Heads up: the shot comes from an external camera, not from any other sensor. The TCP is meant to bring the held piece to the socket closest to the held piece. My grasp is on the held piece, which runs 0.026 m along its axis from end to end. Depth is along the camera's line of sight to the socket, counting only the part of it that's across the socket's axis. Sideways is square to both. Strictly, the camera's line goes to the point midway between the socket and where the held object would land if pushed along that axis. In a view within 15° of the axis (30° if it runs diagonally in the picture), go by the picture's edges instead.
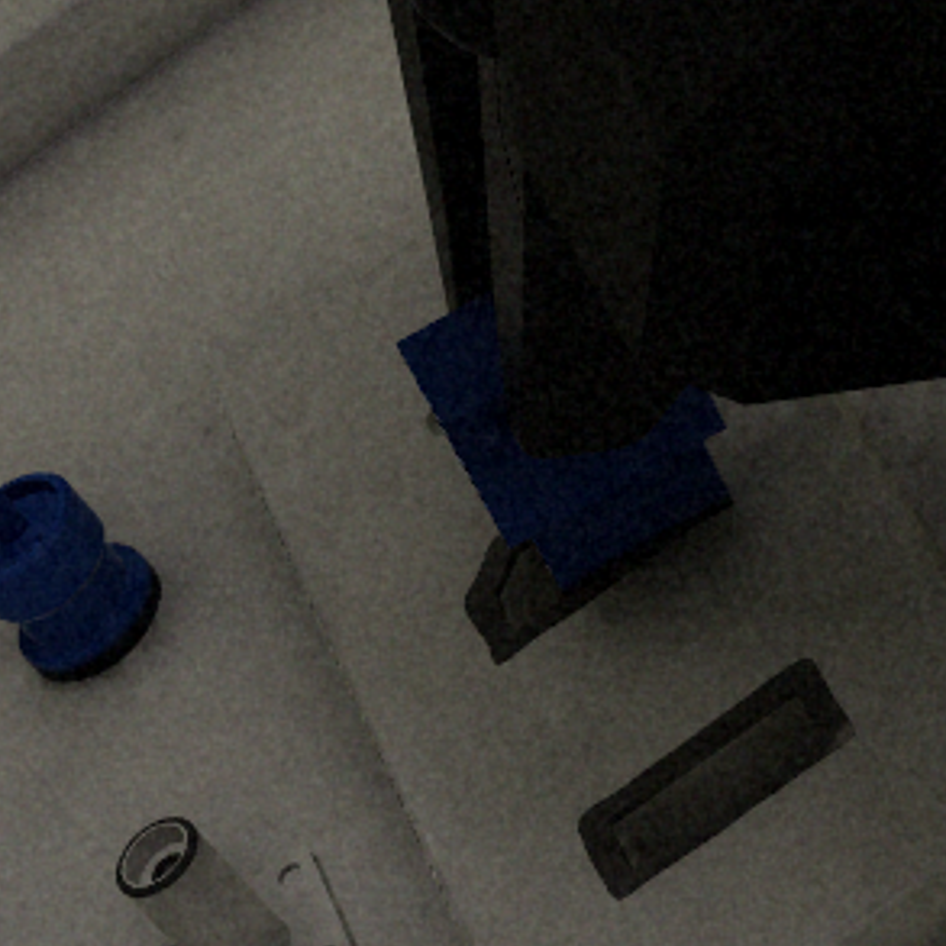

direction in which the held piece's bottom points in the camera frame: [0.36, 0.65, 0.66]
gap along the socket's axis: 3.1 mm
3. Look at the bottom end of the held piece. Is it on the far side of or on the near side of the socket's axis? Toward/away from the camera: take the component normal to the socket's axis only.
near side
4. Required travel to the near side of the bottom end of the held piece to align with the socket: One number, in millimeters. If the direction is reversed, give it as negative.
-7.0
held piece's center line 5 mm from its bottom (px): (614, 486)
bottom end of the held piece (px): (633, 523)
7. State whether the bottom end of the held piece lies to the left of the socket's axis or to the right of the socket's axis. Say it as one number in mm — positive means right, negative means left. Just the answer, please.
4.4
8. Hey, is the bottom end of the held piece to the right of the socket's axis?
yes
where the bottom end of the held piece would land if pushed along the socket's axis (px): (652, 545)
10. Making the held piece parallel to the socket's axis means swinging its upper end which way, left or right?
left
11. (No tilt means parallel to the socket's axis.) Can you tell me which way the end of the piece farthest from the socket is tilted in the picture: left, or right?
Right
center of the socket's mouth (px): (582, 540)
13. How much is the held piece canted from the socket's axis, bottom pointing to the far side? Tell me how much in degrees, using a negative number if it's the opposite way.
8
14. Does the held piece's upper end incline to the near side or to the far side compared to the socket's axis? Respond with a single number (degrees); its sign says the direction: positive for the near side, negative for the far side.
8
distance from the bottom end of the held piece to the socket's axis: 8.3 mm
